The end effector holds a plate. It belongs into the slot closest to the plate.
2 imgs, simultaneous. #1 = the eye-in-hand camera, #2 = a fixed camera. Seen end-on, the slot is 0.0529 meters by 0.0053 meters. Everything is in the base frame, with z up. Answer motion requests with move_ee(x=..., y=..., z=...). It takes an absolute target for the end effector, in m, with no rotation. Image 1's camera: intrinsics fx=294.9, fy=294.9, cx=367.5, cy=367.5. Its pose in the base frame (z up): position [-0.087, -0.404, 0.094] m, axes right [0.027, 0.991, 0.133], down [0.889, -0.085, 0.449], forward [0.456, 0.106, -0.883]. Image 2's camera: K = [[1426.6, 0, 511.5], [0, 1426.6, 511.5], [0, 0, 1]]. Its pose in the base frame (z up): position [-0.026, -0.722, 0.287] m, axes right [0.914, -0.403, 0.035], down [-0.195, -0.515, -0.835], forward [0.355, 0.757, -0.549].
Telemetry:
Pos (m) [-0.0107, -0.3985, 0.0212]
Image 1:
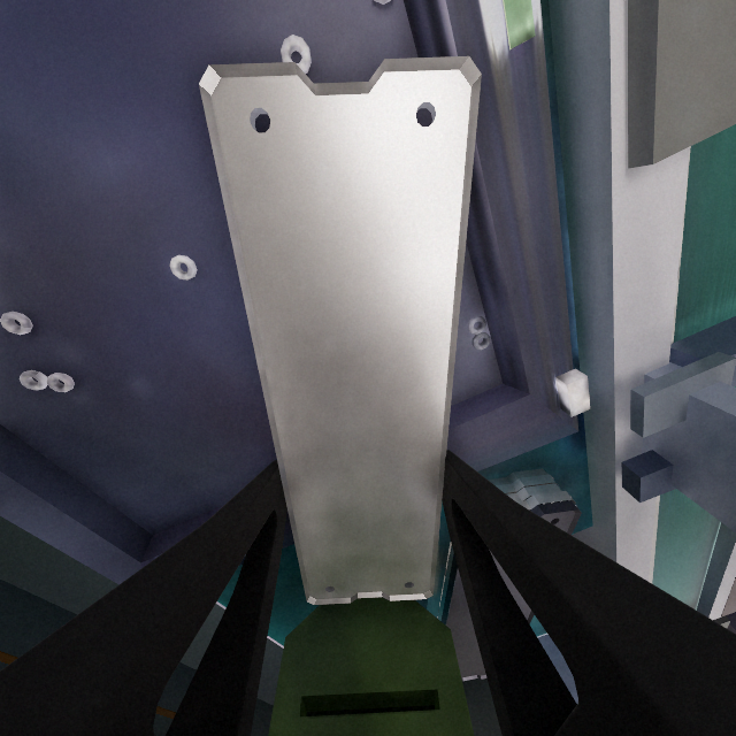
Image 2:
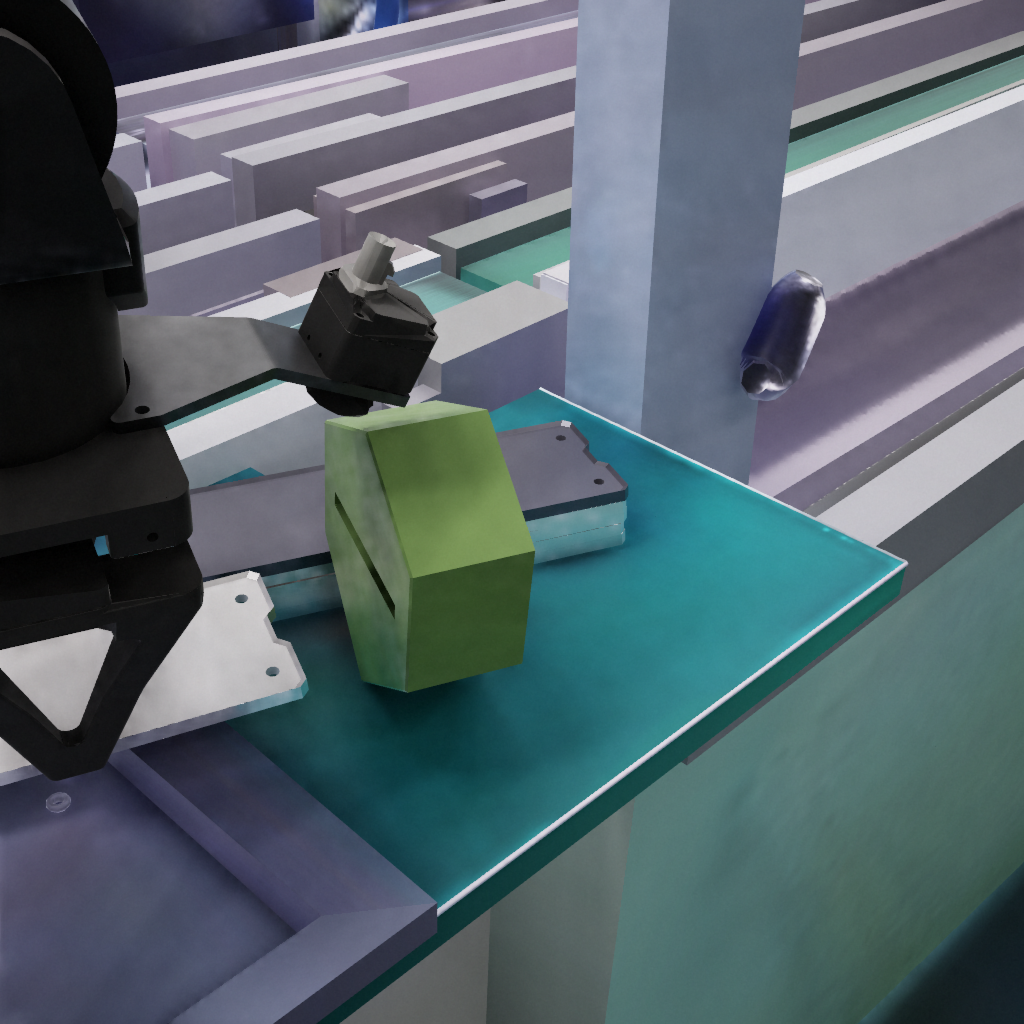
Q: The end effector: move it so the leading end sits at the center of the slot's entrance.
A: move_ee(x=0.0129, y=-0.4026, z=0.0451)
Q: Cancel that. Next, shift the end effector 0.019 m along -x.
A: move_ee(x=-0.0297, y=-0.3985, z=0.0212)
